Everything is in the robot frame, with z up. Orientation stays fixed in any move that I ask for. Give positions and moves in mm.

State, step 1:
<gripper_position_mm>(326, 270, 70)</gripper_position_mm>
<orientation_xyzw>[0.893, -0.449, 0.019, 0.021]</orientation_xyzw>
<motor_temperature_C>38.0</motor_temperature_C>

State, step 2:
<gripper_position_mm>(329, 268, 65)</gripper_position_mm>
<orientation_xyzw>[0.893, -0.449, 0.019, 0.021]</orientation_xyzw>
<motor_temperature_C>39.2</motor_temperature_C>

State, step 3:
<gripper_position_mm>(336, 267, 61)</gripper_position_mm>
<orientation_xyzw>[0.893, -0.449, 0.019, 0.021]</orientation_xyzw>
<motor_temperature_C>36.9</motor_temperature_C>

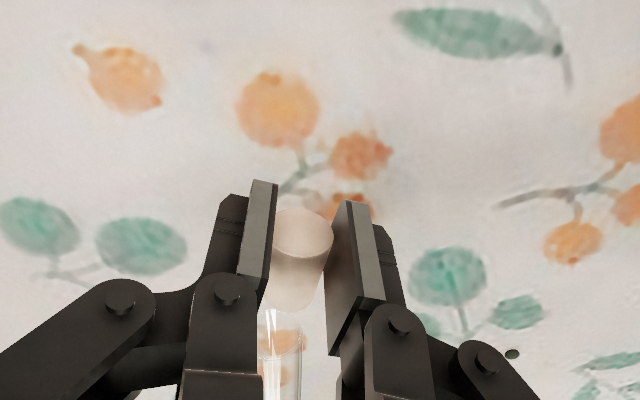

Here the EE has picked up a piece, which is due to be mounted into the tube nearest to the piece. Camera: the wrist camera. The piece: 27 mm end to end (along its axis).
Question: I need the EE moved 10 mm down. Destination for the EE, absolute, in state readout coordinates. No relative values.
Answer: (336, 267, 51)
